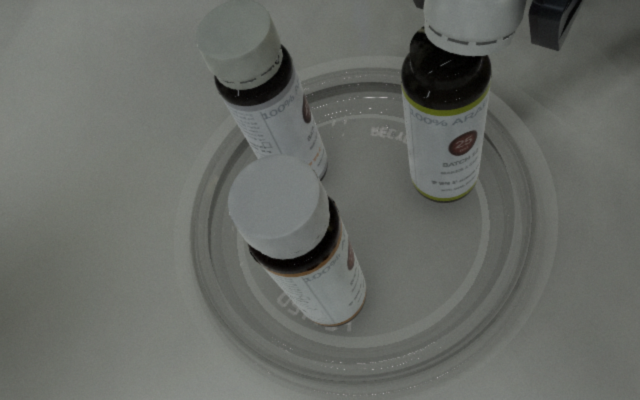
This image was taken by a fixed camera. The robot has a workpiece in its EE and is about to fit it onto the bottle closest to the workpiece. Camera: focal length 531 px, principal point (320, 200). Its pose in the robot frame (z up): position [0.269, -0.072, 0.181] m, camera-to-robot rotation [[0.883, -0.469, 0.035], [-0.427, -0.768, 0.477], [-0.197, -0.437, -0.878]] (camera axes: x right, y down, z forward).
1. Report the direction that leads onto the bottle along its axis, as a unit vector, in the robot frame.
[0.00, 0.00, -1.00]
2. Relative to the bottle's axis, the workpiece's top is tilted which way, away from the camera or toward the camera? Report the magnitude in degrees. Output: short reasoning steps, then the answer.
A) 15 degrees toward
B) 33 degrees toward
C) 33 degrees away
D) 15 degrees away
If it were straight, the workpiece would be seen about 43° from end-on
It's seen about 58° from end-on
Its top leans 58 - 43 = 15° away from the camera, so its lower end points toward the camera
Answer: D
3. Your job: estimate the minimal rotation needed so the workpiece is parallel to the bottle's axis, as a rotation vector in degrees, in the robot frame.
[9, -14, 0]
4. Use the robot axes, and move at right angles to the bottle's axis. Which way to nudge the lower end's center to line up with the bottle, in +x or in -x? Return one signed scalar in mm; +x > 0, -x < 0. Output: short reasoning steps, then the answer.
Move right ≈ -5.3 mm, along [0.83, -0.56, 0.00]
Move away from the camera ≈ 3.5 mm, along [0.56, 0.83, 0.00]
x: -5.3 × 0.83 + 3.5 × 0.56 = -2.4 mm
Answer: -2.4
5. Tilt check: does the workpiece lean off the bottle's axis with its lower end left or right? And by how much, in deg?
Left, 6 degrees
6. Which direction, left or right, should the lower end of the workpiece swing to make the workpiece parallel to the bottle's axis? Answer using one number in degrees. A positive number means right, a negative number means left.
6
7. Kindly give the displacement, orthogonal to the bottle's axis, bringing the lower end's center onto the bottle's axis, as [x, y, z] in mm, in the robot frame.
[-2.4, 5.8, 0.0]
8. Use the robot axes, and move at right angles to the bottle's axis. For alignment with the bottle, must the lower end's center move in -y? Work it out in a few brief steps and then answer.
Move right ≈ -5.3 mm, along [0.83, -0.56, 0.00]
Move away from the camera ≈ 3.5 mm, along [0.56, 0.83, 0.00]
y: -5.3 × -0.56 + 3.5 × 0.83 = 5.9 mm
Answer: No
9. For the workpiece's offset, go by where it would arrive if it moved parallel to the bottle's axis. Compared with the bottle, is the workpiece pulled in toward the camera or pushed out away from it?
Pulled in
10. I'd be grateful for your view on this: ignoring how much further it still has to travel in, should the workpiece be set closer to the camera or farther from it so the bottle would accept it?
farther
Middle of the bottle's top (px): (445, 45)
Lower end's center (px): (468, 30)
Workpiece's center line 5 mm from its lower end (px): (472, 11)
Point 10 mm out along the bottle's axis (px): (446, 16)
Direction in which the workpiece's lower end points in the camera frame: [0.04, 0.64, 0.76]
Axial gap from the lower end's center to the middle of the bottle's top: 8.9 mm
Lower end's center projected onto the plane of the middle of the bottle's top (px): (466, 56)
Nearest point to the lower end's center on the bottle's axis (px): (446, 20)
